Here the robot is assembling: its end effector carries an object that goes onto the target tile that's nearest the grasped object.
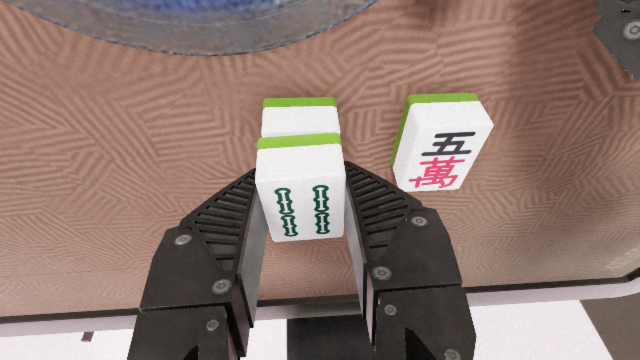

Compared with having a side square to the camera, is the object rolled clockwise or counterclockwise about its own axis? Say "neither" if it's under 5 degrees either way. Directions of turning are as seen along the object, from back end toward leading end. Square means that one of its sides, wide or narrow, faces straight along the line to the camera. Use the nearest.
neither

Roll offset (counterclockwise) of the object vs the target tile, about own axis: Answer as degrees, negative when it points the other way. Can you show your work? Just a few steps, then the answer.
Across its leading end, its midline runs from (266, 173) to (339, 168)
Matched to the target tile, that would run from (266, 171) to (339, 169)
So it's rolled about 4° counterclockwise
=> +4

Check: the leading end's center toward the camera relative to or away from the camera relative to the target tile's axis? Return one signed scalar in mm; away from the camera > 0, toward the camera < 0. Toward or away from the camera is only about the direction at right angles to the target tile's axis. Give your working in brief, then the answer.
Leading end at (302, 170), target tile at (301, 168)
Gap along the axis ≈ 3.5 mm
Pushed straight on, it lands at (302, 165)
Its miss has a component of 2.4 px toward the camera
Scale that way ≈ 1.34 px/mm
Offset = 2.4 / 1.34 = 1.8 mm
=> -1.8
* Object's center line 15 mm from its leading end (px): (303, 195)
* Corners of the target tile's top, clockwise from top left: (260, 131), (341, 129), (334, 196), (270, 198)
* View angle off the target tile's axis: 48 degrees
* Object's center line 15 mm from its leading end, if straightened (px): (304, 195)
